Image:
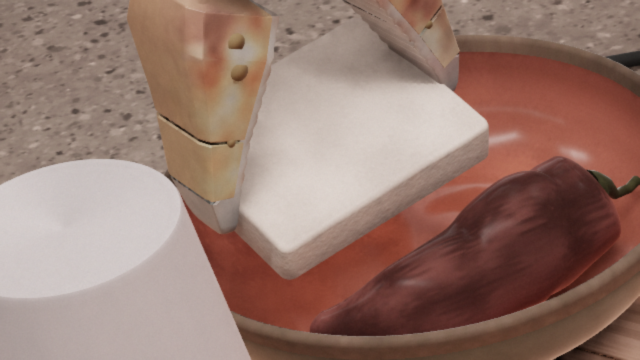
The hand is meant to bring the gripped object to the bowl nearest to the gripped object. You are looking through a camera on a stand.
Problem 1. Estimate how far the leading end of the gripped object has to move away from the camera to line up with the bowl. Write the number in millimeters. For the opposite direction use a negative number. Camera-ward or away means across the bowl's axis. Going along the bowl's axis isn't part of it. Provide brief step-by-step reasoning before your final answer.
Bottom at x=327, y=160, bowl at x=416, y=172
Gap along the axis ≈ 15.5 mm
Pushed straight in, it lands at x=333, y=194
Its miss has a component of 8.2 px closer to the camera
Scale that way ≈ 1.45 px/mm
Offset = 8.2 / 1.45 = 5.7 mm
So: 5.7
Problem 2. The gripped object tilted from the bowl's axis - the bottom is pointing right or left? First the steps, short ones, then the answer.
Bottom at x=327, y=160
10 mm back along its center line: x=325, y=142
If it were straight, that would be at x=322, y=137
The difference has a component of 2.2 px right
At about 2.71 px/mm, that's 2.2 / 2.71 = 0.8 mm
Its top leans asin(0.8 / 10) = 5° that way, so its bottom points left
So: Left
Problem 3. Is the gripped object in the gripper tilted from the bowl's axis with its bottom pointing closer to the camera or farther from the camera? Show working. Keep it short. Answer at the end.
If it were straight, the gripped object would be seen about 58° from end-on
It's seen about 42° from end-on
Its top leans 58 - 42 = 16° closer to the camera, so its bottom points farther from the camera
So: Farther
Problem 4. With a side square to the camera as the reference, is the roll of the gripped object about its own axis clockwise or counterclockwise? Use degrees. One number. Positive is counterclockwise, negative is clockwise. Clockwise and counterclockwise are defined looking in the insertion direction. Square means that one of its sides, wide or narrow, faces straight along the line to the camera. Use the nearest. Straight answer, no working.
35
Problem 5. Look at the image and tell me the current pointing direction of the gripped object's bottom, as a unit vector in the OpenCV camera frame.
[0.05, 0.67, 0.74]
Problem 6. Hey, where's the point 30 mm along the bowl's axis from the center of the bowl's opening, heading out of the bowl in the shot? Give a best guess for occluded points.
x=405, y=105
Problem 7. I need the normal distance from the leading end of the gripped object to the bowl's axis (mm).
32.6 mm
